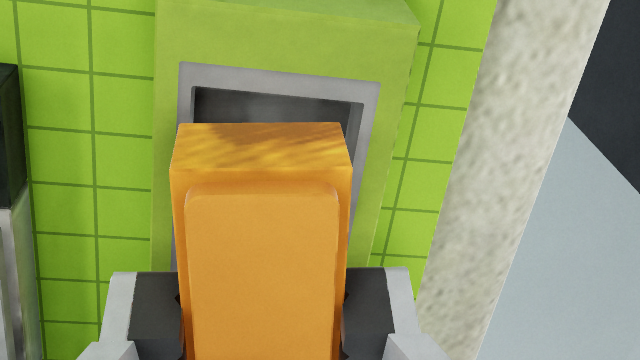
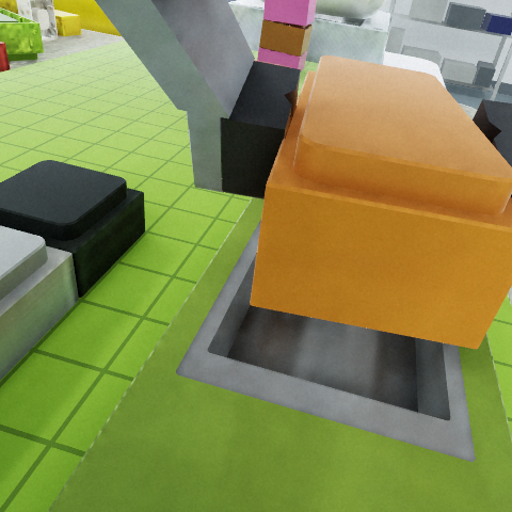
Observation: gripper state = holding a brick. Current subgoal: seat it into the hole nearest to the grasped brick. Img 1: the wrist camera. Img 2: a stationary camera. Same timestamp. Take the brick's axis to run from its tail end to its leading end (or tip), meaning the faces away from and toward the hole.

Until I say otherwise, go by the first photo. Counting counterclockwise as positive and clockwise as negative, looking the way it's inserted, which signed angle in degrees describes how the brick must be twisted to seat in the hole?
-6.2°
